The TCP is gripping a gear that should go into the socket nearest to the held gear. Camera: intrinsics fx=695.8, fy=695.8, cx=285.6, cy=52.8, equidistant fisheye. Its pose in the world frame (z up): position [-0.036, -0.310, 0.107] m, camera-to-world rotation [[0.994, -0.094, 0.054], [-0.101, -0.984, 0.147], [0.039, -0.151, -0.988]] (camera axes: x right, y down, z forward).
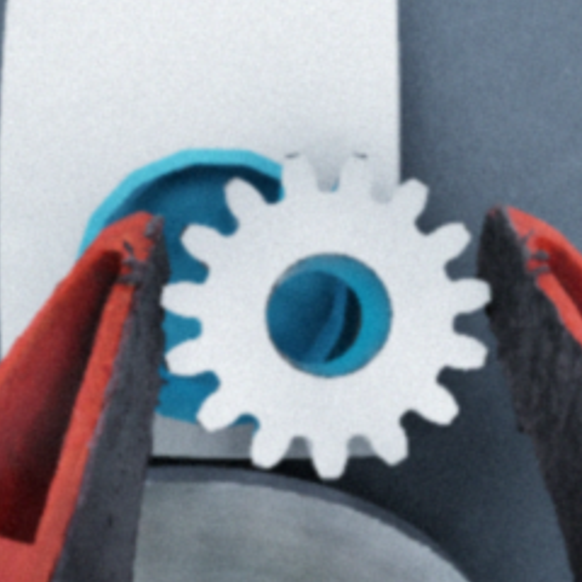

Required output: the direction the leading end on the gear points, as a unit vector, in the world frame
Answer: [-0.02, -0.24, -0.97]
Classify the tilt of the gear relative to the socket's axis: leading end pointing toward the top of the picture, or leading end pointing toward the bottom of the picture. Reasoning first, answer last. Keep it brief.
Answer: Leading end at (314, 317)
20 mm back along its center line: (325, 315)
If it were straight, that would be at (326, 351)
The difference has a component of 34.2 px toward the top of the picture
At about 7.25 px/mm, that's 34.2 / 7.25 = 4.7 mm
Its back end leans asin(4.7 / 20) = 14° that way, so its leading end points toward the bottom of the picture
Answer: down
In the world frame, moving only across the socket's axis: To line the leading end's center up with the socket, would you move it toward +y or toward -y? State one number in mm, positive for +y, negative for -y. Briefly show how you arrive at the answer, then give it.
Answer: Move to the right ≈ -16.1 mm, along [0.99, -0.10, 0.00]
Move toward the bottom of the picture ≈ -2.3 mm, along [-0.10, -0.99, 0.00]
y: -16.1 × -0.1 + -2.3 × -0.99 = 3.9 mm
Answer: 3.9
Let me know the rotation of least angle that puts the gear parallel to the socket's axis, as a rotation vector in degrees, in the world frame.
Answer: [14, -1, 0]
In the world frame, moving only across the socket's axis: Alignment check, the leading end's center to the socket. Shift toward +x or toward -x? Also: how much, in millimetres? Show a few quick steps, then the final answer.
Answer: Move to the right ≈ -16.1 mm, along [0.99, -0.10, 0.00]
Move toward the bottom of the picture ≈ -2.3 mm, along [-0.10, -0.99, 0.00]
x: -16.1 × 0.99 + -2.3 × -0.1 = -15.7 mm
Answer: 15.7 mm -x
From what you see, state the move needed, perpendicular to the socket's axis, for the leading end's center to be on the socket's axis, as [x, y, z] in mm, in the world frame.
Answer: [-15.8, 3.9, 0.0]
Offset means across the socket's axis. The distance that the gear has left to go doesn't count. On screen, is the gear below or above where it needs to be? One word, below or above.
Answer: below
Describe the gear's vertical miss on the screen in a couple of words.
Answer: Too far down
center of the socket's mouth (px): (216, 292)
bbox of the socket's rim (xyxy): [89, 163, 348, 414]
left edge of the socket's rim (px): (86, 287)
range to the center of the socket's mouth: 12.1 cm
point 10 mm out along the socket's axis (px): (212, 304)
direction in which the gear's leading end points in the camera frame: [-0.03, 0.38, 0.92]
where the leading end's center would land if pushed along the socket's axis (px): (310, 305)
